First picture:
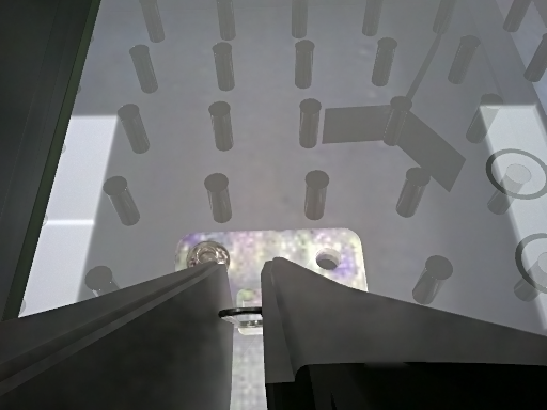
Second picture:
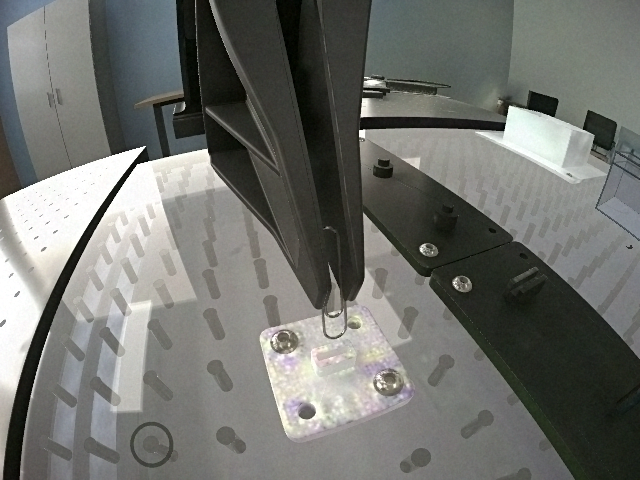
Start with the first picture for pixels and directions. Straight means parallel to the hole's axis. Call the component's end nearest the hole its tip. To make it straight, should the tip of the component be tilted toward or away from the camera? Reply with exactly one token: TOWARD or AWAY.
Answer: TOWARD
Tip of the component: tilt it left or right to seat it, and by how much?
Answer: Left by 3°
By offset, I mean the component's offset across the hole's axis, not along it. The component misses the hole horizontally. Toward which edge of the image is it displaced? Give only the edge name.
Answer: left
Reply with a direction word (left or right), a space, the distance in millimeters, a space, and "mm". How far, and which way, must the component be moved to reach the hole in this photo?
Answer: right 2.5 mm
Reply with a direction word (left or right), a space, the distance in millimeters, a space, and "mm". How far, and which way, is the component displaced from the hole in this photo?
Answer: left 2.5 mm
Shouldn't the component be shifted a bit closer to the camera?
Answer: No
